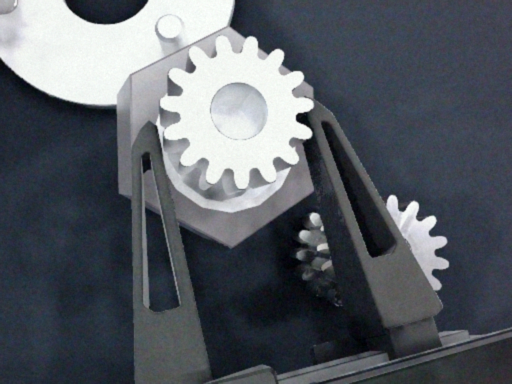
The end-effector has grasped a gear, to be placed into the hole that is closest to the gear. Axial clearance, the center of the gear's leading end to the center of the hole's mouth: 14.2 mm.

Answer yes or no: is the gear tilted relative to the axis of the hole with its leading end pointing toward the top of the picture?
no
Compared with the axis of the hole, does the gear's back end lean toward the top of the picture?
yes
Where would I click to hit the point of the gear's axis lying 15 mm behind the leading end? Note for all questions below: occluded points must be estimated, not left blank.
[233, 119]
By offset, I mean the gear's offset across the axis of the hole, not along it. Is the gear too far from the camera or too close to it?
Too close to the camera, by 5.6 mm.
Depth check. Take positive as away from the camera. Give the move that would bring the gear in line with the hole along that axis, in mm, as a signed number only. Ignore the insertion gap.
+5.6
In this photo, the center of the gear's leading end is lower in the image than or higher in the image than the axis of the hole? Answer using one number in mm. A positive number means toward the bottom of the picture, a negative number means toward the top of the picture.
-3.1
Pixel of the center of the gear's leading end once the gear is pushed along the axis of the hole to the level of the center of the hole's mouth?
[213, 133]
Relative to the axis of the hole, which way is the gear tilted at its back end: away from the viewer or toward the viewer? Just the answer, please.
toward
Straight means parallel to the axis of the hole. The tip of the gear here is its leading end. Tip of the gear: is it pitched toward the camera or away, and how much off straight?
Away, 10°
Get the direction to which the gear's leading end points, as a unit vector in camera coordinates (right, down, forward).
[-0.19, 0.05, 0.98]
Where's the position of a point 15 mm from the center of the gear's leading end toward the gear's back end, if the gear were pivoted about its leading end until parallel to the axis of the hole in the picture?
[244, 123]
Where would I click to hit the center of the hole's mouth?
[230, 137]
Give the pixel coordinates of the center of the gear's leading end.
[226, 129]
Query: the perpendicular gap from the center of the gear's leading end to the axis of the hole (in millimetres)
6.4 mm
